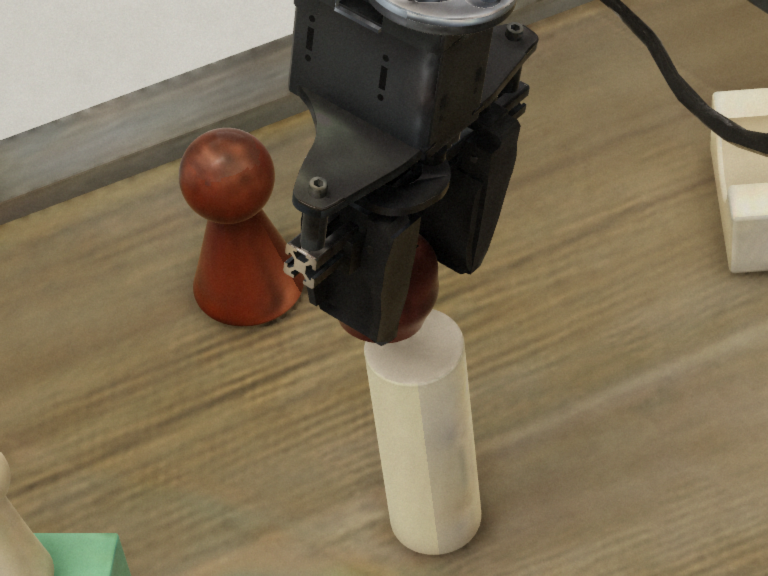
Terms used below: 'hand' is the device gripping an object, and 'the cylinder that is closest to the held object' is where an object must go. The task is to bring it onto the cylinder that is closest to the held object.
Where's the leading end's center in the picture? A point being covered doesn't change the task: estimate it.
(380, 314)
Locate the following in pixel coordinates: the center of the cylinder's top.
(413, 344)
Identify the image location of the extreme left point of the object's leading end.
(335, 315)
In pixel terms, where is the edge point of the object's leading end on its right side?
(425, 313)
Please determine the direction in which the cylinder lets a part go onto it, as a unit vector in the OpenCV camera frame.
[0.09, 0.64, 0.76]
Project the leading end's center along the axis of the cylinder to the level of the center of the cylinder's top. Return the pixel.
(384, 341)
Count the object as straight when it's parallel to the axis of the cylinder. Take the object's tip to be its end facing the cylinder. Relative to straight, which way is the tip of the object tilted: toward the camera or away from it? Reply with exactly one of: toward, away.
toward
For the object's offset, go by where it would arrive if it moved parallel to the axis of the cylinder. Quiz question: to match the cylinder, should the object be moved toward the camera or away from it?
Toward it
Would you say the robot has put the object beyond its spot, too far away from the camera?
Yes
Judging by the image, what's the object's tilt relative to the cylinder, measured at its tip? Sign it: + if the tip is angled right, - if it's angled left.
-8°
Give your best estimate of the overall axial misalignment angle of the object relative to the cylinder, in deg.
13
